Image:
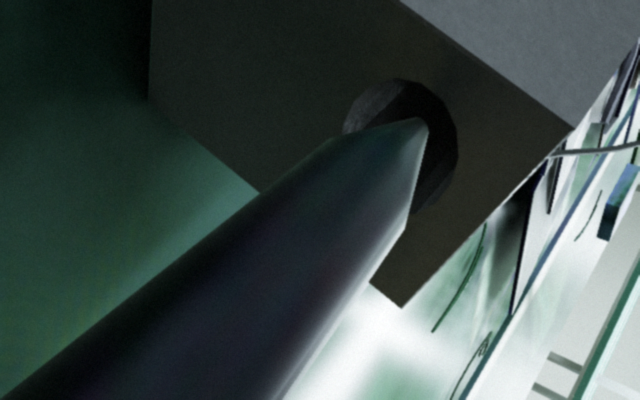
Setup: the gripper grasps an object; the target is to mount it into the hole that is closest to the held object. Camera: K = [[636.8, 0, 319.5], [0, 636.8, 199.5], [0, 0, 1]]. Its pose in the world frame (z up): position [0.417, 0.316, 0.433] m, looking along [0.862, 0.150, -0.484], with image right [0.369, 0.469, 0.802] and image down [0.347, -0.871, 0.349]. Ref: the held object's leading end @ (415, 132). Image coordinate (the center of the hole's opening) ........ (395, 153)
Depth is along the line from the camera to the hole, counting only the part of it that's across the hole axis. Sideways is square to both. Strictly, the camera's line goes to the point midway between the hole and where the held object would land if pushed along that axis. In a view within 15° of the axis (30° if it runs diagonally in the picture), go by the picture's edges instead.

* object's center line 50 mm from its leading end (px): (234, 330)
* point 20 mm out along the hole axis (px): (339, 212)
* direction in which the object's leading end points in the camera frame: [0.59, -0.61, 0.53]
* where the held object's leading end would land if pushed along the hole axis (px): (429, 117)

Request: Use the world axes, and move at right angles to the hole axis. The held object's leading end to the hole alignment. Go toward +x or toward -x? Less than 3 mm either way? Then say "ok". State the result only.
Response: +x

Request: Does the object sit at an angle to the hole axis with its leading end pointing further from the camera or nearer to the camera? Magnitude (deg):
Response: nearer, 1 deg

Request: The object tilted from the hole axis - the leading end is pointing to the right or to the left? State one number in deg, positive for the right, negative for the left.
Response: -1

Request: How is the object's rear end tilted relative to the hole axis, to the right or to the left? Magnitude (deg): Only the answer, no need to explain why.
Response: right, 1 deg

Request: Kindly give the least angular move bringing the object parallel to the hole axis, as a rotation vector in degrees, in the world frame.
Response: [0, 0, -1]

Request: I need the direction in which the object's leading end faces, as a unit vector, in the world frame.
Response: [0.46, 0.89, 0.00]

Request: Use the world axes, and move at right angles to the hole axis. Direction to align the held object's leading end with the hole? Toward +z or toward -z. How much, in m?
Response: -z, 0.0077 m

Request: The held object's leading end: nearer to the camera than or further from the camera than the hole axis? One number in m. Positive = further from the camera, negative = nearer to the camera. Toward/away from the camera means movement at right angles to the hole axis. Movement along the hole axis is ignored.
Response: -0.0140
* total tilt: 1 deg
